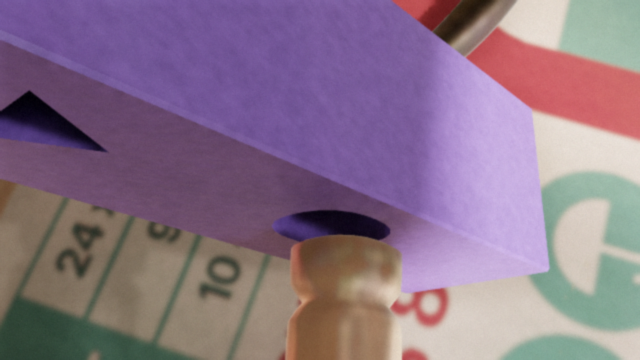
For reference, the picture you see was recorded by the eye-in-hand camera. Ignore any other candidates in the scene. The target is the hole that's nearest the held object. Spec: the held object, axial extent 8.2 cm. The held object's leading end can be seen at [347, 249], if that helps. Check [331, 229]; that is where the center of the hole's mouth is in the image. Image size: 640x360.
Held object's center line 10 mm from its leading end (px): [345, 325]
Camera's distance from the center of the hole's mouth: 8.5 cm
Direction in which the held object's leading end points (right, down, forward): [0.04, -0.93, 0.37]
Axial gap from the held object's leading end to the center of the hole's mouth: 1.9 mm
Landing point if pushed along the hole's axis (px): [347, 235]
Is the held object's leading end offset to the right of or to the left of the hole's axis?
Right
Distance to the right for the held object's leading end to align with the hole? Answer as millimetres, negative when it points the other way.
-2.1
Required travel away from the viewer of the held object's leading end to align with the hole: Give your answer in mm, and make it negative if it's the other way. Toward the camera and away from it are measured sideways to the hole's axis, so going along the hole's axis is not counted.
-2.6
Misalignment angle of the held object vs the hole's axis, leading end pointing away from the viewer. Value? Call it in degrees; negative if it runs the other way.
+0.3
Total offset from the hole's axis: 3.3 mm
